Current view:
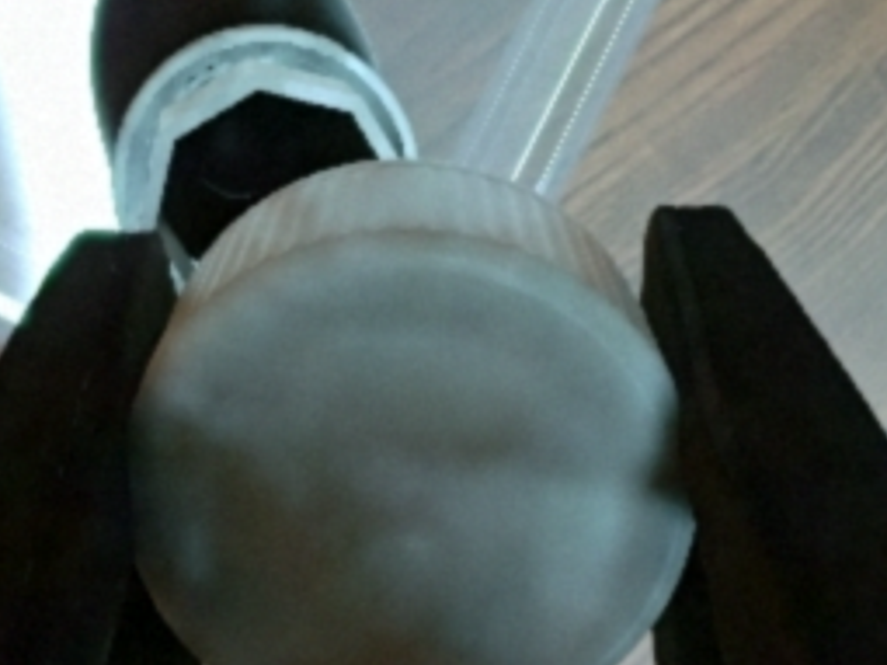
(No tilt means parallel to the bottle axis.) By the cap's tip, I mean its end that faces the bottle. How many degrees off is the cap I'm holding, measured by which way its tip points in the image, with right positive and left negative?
10°

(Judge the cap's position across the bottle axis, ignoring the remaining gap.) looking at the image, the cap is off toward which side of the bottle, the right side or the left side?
the right side

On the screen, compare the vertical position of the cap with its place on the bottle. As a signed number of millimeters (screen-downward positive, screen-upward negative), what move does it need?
-3.8 mm
